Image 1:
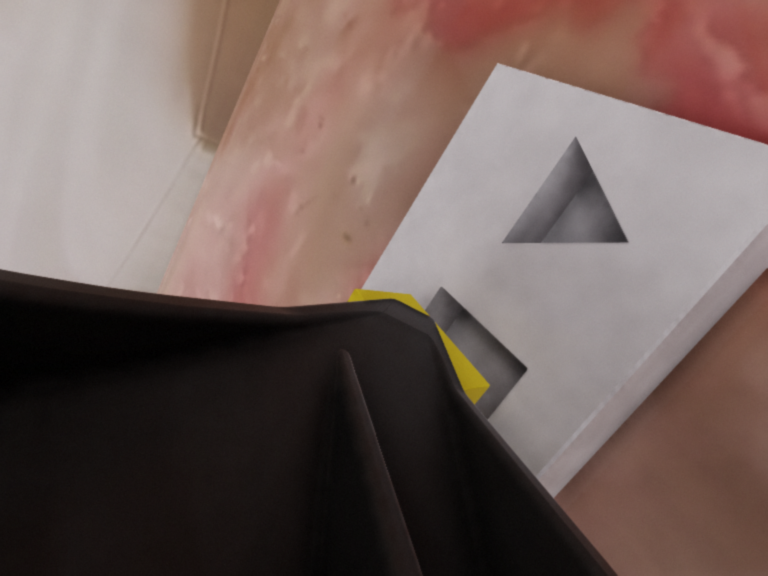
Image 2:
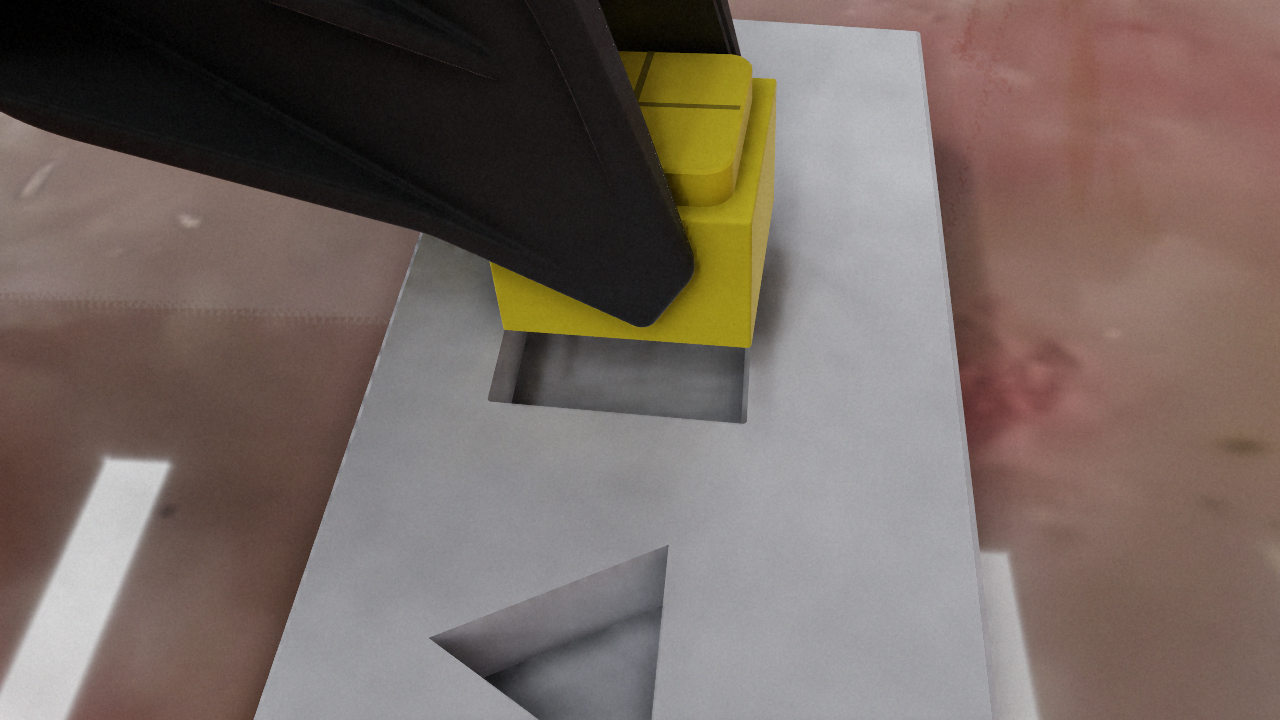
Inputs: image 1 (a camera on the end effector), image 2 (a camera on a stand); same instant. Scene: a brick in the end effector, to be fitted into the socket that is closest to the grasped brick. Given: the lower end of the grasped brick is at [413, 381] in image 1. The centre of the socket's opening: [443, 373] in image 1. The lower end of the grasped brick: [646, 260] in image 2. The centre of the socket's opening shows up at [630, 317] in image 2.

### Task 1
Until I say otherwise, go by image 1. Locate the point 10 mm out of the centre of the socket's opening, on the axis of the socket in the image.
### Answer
[417, 371]
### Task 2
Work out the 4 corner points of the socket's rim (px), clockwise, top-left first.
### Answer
[441, 285], [528, 368], [445, 472], [379, 377]
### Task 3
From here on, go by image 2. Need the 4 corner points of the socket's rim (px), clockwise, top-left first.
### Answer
[530, 225], [755, 243], [746, 424], [486, 401]
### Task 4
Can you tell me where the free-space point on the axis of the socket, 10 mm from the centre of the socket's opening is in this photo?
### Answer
[630, 265]
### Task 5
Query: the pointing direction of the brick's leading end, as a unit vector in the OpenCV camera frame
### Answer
[0.07, 0.72, 0.69]
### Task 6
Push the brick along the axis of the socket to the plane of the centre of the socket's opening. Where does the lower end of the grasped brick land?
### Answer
[645, 293]
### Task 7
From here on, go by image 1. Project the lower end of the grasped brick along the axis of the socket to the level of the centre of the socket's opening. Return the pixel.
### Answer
[429, 382]
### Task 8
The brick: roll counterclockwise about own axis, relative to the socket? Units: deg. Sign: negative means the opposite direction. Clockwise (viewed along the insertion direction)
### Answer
-4
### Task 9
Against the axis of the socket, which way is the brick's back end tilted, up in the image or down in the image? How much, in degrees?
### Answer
7° down
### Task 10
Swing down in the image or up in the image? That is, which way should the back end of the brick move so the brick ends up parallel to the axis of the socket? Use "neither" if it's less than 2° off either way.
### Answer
Up
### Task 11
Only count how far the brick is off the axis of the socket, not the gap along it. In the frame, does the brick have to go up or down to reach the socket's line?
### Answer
It has to go up in the frame.
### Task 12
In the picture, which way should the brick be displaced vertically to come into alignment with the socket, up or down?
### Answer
Up
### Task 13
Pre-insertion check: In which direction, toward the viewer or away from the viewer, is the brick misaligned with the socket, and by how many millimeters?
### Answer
Away from the viewer, 4.2 mm
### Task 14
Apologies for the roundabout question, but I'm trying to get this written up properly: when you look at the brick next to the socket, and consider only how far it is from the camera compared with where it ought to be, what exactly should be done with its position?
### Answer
Move it closer to the camera
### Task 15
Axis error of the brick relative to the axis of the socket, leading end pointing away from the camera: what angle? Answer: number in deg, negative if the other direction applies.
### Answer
1
